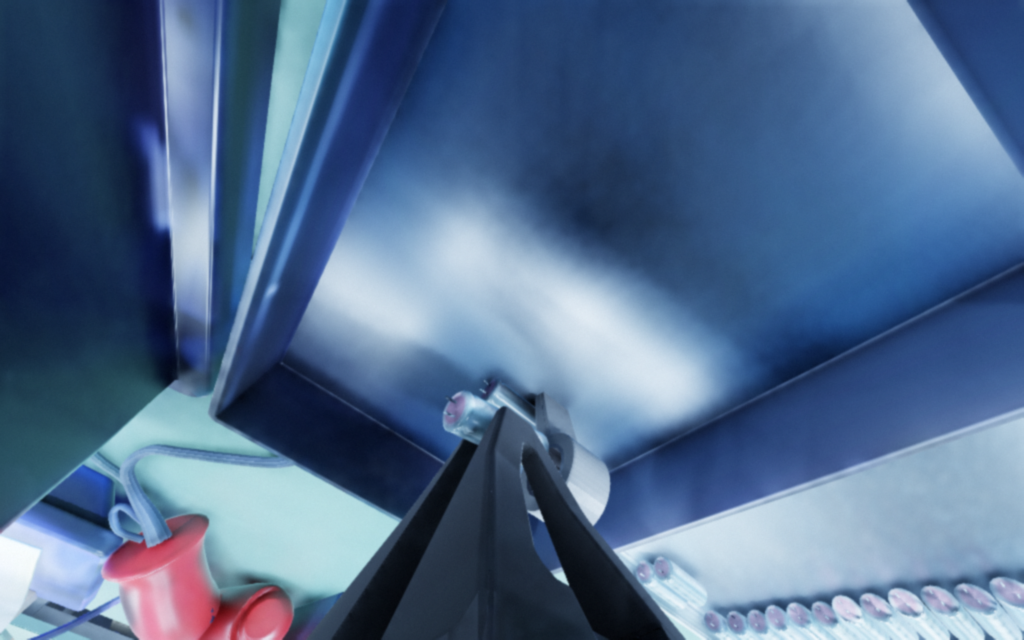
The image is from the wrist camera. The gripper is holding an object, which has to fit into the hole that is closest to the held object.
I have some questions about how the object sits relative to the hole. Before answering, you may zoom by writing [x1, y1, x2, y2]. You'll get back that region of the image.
[420, 370, 590, 540]
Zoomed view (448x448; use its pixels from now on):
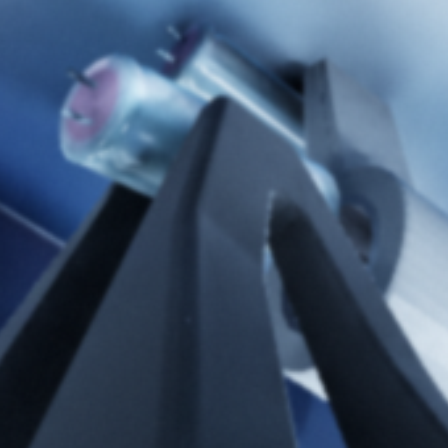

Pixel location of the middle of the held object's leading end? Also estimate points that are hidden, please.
(305, 213)

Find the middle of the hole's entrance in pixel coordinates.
(328, 261)

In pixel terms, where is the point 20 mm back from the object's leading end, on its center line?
(210, 164)

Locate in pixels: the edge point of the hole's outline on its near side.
(358, 283)

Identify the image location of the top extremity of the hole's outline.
(360, 205)

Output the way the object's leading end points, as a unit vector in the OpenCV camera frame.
[0.66, 0.53, 0.53]

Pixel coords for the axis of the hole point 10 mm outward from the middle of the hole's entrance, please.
(273, 222)

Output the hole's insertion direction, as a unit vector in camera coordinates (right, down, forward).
[0.75, 0.62, 0.23]

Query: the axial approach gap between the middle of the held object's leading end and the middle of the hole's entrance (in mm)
2.8

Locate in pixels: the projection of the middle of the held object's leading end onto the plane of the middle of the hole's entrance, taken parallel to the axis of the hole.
(319, 223)

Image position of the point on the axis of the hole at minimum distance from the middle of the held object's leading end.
(313, 250)

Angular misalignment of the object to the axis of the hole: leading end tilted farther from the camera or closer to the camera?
Farther

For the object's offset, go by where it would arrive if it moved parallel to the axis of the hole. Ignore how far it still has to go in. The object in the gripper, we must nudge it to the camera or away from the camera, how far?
To the camera, 6.9 mm.

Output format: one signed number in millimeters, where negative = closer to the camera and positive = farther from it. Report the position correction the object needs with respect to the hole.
-6.9

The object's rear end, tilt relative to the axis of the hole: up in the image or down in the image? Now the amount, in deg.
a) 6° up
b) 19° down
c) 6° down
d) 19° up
c

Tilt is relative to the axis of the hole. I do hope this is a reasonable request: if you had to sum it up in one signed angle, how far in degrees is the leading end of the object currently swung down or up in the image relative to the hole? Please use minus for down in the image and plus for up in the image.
+6°
